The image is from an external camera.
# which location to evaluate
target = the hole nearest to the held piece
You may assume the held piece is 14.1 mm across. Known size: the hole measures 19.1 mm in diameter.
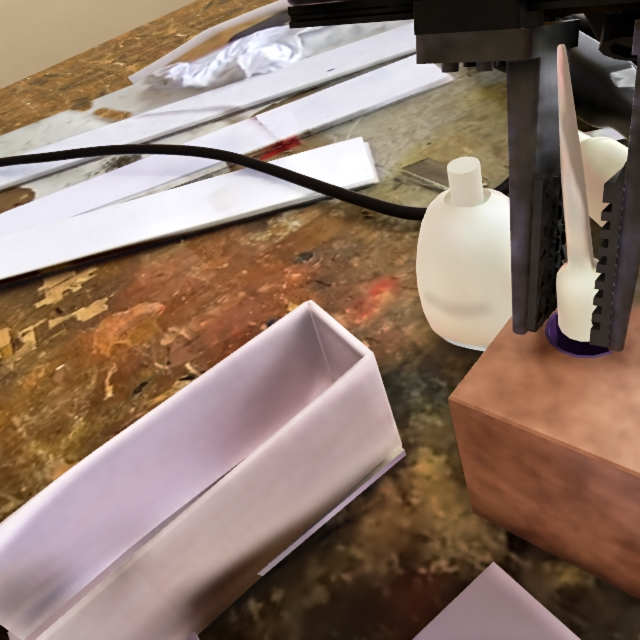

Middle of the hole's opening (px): (586, 329)
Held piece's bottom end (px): (586, 320)
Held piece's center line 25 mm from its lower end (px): (580, 252)
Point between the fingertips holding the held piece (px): (578, 321)
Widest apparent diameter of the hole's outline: 78 px
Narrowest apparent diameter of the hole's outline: 51 px
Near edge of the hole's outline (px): (586, 355)
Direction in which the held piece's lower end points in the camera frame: [0.33, 0.65, 0.68]
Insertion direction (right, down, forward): [0.26, 0.72, 0.65]
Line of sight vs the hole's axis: 45°
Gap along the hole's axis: 3.1 mm
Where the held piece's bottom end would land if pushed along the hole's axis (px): (587, 329)
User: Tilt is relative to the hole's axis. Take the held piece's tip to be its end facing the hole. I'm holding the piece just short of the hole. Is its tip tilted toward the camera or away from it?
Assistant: Away from the camera.
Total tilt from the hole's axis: 6°
